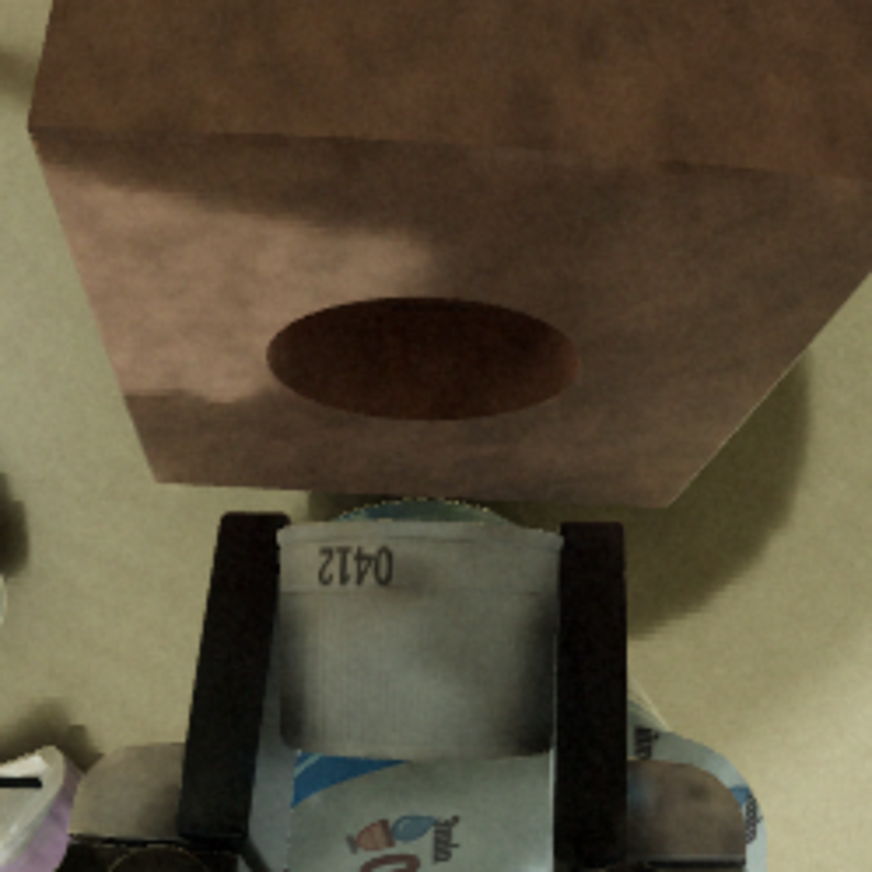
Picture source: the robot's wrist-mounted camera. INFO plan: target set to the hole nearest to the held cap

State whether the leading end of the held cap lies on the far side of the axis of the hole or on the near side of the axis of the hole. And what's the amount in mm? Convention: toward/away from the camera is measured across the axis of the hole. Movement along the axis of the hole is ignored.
far side, 10.7 mm
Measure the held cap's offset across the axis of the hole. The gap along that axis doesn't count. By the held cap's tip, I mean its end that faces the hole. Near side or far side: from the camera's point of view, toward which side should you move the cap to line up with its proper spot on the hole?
Near side
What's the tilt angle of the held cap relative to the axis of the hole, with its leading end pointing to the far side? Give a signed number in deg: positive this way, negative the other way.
-9
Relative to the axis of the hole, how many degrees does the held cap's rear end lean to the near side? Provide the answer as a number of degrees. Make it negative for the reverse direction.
-9
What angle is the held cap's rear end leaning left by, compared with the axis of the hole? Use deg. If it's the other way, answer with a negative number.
0
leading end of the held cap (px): (423, 537)
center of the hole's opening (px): (423, 365)
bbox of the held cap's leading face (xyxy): [275, 519, 571, 552]
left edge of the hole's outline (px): (267, 362)
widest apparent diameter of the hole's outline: 314 px
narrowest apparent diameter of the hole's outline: 123 px
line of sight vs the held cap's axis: 84°
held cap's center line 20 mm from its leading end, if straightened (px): (418, 719)
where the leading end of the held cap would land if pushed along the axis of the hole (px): (426, 402)
